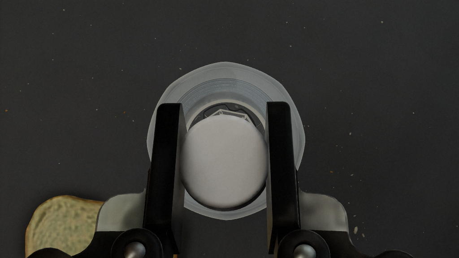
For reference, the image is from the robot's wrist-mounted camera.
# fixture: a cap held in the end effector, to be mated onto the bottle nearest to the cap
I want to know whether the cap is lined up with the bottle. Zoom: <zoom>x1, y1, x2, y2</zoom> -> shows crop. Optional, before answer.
<zoom>160, 70, 330, 240</zoom>
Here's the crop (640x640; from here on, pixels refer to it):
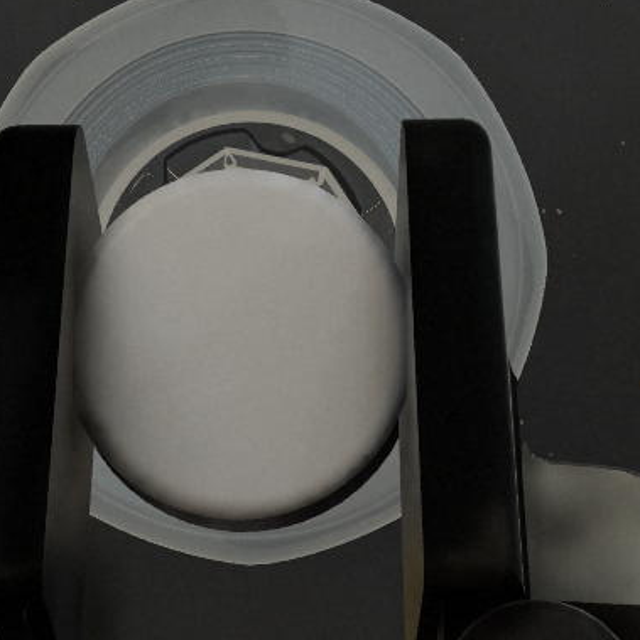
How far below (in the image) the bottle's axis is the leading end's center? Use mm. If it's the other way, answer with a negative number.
6.4
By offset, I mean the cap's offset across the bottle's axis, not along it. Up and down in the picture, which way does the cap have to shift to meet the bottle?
Up
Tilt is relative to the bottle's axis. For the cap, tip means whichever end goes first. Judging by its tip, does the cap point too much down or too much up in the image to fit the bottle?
down
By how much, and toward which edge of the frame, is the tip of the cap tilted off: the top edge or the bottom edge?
8° toward the bottom edge
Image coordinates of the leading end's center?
(244, 358)
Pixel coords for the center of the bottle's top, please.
(252, 277)
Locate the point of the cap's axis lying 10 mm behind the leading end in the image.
(240, 347)
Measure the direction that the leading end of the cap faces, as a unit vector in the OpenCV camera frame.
[0.02, 0.15, 0.99]
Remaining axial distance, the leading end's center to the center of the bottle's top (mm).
Unclear when looking along the axis: roughly 0 to 14 mm. A side view would settle it.
